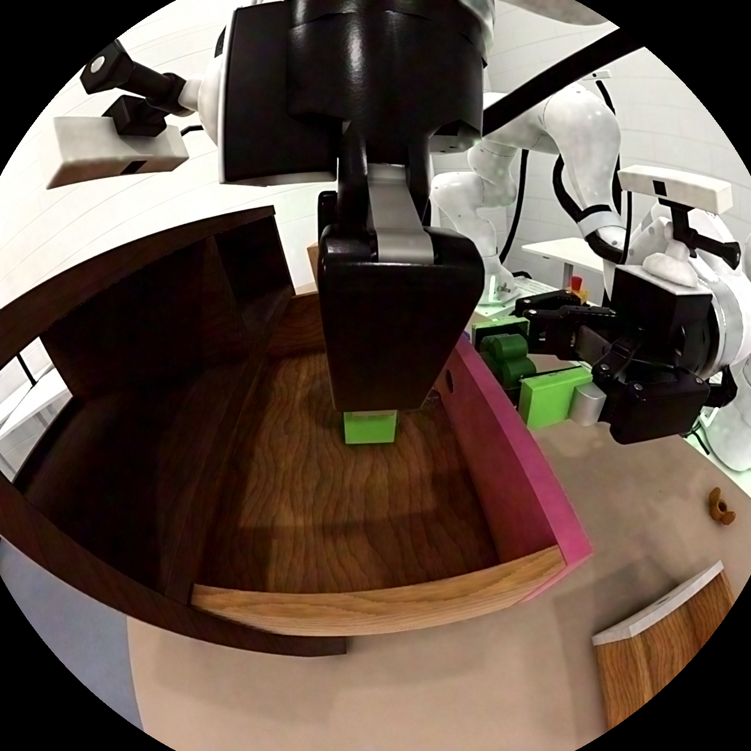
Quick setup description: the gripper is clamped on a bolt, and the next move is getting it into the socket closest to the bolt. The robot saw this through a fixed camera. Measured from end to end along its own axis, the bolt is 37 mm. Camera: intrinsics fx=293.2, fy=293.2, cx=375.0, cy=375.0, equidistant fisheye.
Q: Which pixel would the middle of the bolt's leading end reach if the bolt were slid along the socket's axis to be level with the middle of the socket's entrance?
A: (448, 395)
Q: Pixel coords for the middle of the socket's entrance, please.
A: (448, 381)
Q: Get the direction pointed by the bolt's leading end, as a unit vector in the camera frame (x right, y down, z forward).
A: [0.99, -0.12, 0.05]
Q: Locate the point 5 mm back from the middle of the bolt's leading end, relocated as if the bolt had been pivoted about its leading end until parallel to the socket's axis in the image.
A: (430, 398)
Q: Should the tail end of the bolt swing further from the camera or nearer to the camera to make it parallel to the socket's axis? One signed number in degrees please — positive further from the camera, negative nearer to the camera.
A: 3
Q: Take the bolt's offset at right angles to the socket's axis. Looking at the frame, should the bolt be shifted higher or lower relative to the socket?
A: Higher
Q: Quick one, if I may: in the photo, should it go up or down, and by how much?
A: Up, 7.0 mm
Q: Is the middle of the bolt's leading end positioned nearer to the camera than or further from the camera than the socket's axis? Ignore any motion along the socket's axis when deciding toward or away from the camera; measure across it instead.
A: Further
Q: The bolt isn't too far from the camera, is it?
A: Yes, it is.
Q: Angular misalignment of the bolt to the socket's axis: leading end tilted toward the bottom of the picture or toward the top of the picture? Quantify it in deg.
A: Down, 2 degrees
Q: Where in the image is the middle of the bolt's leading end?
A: (440, 397)
